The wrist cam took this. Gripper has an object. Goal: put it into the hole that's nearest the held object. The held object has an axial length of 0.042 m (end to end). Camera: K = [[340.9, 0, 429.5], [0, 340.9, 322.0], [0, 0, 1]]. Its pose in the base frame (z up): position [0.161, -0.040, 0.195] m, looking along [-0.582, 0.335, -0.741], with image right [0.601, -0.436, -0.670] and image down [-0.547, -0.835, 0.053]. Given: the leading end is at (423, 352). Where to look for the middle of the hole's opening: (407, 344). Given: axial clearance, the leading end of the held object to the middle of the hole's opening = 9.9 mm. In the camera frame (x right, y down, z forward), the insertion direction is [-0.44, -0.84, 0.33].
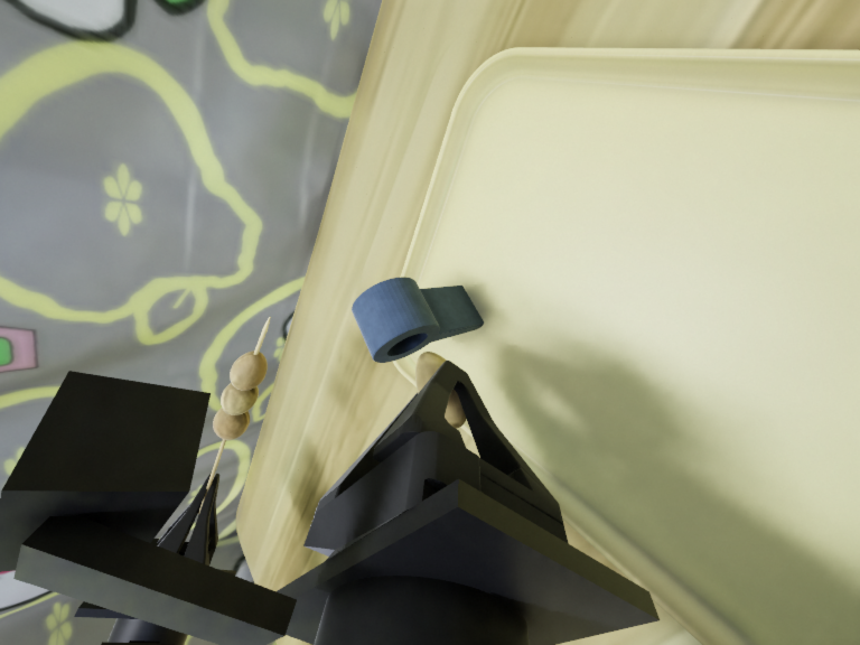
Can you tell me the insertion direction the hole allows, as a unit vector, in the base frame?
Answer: [0.00, 1.00, 0.00]

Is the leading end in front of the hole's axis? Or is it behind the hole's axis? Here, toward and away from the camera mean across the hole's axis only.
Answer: In front

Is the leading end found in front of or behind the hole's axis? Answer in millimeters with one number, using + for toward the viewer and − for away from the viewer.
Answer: +5.7

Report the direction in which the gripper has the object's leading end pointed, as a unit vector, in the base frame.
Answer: [0.02, 1.00, 0.02]

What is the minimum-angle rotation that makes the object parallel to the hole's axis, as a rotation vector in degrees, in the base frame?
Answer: [-1, 0, 1]

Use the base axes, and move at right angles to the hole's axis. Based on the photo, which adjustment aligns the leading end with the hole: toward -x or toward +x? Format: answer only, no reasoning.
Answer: -x

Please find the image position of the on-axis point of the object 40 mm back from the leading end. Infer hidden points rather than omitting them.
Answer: (457, 422)

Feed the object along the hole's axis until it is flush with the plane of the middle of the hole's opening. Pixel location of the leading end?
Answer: (415, 337)

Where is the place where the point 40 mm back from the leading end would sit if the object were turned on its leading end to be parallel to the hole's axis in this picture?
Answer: (458, 422)
